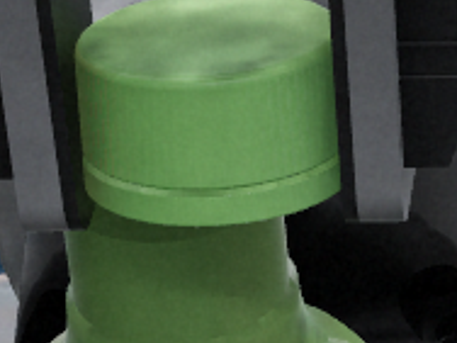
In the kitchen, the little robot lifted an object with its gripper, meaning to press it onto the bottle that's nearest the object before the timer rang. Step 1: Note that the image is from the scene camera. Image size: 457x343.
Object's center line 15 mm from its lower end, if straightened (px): [207, 58]
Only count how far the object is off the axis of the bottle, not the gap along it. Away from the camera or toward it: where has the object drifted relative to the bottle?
Toward it
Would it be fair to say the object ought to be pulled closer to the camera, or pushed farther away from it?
pushed
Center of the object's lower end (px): [221, 174]
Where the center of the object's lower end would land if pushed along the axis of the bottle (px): [225, 207]
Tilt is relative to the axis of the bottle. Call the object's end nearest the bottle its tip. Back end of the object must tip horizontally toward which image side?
Left
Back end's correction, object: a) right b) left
b
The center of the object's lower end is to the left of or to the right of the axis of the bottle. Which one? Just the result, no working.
Right
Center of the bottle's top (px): [169, 180]
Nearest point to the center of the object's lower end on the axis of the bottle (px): [164, 147]
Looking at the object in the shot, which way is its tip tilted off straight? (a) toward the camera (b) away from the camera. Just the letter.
a
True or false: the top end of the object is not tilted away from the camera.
False
